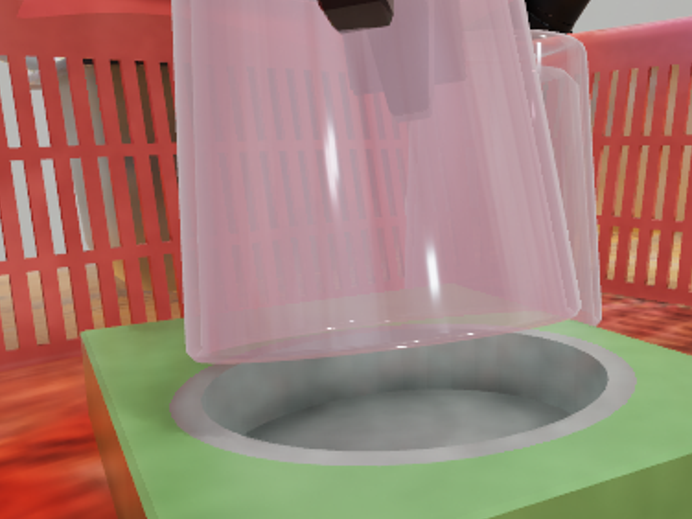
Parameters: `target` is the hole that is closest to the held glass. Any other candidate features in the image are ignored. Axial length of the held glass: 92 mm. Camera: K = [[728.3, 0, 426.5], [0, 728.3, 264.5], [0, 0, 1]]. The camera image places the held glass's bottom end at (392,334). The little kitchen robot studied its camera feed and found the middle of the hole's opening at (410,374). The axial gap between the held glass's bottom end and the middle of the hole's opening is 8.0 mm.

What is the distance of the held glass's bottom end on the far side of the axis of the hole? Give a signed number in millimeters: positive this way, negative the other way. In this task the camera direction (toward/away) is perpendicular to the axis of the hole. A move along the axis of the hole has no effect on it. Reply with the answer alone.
-2.7

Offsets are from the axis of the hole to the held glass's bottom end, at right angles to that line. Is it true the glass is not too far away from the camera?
Yes

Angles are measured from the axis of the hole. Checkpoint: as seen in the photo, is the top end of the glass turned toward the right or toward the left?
left

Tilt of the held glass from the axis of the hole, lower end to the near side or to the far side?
near side

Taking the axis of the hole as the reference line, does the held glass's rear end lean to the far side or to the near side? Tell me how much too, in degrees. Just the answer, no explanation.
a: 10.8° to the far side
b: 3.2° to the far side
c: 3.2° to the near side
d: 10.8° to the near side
a

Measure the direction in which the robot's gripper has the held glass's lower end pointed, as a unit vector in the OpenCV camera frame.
[0.11, 0.99, -0.02]

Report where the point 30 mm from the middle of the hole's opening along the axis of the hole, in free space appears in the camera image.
(406,201)

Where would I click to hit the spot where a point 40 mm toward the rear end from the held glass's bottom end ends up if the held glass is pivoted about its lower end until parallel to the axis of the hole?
(385,89)

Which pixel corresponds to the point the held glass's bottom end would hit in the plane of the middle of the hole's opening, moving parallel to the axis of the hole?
(393,380)
